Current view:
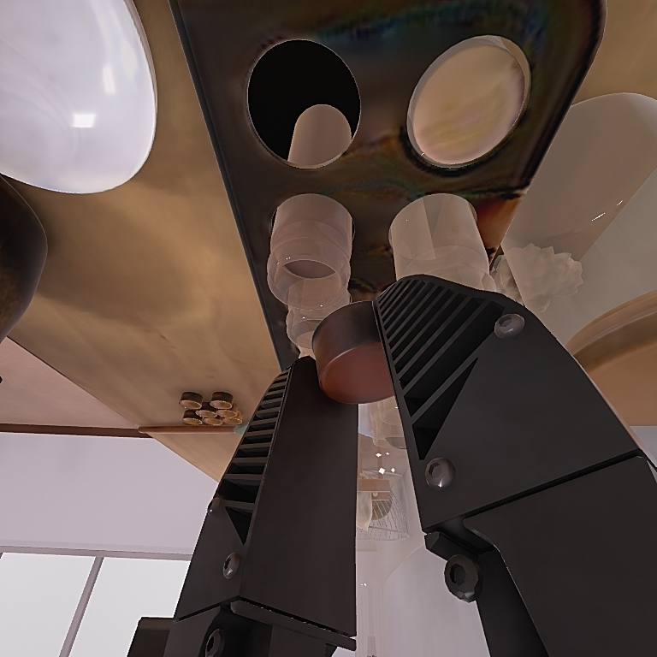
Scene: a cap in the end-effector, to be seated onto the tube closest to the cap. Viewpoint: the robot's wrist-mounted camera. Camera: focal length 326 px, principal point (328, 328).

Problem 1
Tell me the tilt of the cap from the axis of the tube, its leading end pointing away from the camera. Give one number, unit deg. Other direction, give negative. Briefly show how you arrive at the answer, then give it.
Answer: Leading end at (361, 337)
10 mm back along its center line: (368, 363)
If it were straight, that would be at (361, 365)
The difference has a component of 2.3 px nearer to the camera
At about 1.73 px/mm, that's 2.3 / 1.73 = 1.3 mm
Its back end leans asin(1.3 / 10) = 7° that way, so its leading end points further from the camera
So: 7
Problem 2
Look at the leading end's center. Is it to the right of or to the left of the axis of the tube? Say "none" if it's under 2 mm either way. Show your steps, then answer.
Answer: Leading end at (361, 337), tube at (307, 286)
Gap along the axis ≈ 15.4 mm
Pushed straight on, it lands at (360, 299)
Its miss has a component of 53.1 px to the right
Scale that way ≈ 3.04 px/mm
Offset = 53.1 / 3.04 = 17.5 mm
So: Right
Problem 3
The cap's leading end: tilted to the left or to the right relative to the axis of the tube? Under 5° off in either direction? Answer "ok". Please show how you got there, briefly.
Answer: Leading end at (361, 337)
10 mm back along its center line: (368, 363)
If it were straight, that would be at (361, 365)
The difference has a component of 6.3 px to the right
At about 3.47 px/mm, that's 6.3 / 3.47 = 1.8 mm
Its back end leans asin(1.8 / 10) = 10° that way, so its leading end points to the left
So: Left
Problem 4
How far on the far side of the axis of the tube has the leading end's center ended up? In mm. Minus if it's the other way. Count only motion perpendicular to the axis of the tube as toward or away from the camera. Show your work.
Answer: Leading end at (361, 337), tube at (307, 286)
Gap along the axis ≈ 15.4 mm
Pushed straight on, it lands at (360, 299)
Its miss has a component of 11.2 px further from the camera
Scale that way ≈ 2.04 px/mm
Offset = 11.2 / 2.04 = 5.5 mm
So: 5.5
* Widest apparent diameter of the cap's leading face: 102 px
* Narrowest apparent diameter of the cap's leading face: 65 px
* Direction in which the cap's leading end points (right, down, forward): [-0.15, -0.72, 0.68]
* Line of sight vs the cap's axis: 50°
